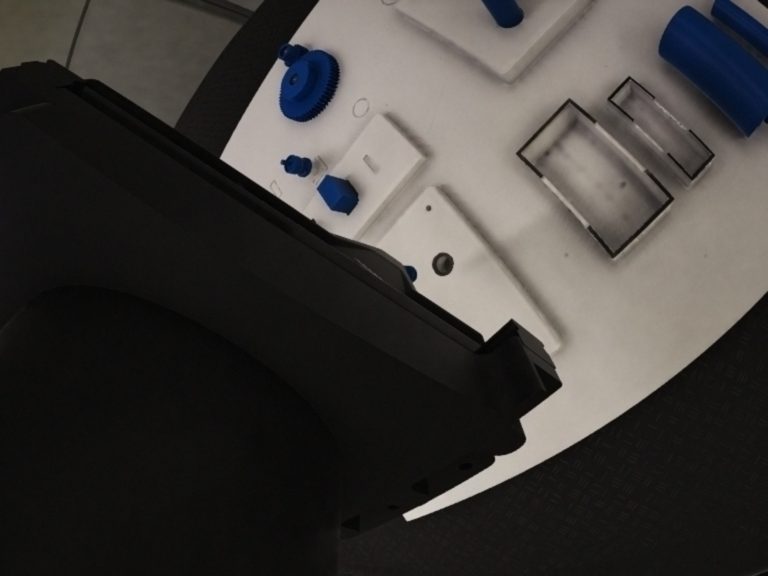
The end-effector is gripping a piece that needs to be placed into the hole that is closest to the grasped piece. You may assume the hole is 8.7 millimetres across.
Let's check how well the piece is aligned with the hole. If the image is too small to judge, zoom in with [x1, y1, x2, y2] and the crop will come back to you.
[390, 230, 490, 330]
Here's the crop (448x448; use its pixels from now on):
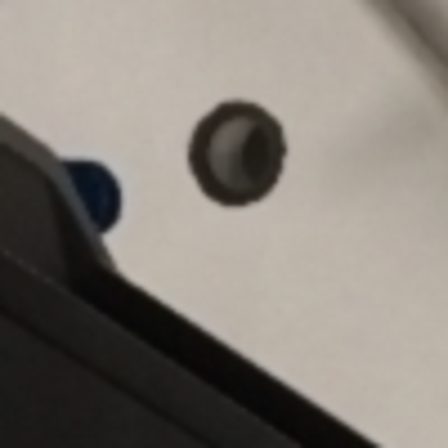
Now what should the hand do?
Swing the piece's tail end 6° farther from the camera, pivoting on its leading end. Move the piece 5.4 mm up in the image. Then slide it straight in.
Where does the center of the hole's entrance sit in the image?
(236,153)
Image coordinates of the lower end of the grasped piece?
(85,199)
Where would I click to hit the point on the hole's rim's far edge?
(203,153)
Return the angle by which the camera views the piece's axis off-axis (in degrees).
27
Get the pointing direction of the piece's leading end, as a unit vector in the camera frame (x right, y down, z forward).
[0.51, -0.05, 0.86]
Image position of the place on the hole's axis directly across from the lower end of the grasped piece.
(82,146)
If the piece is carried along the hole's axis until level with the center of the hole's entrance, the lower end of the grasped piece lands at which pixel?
(239,199)
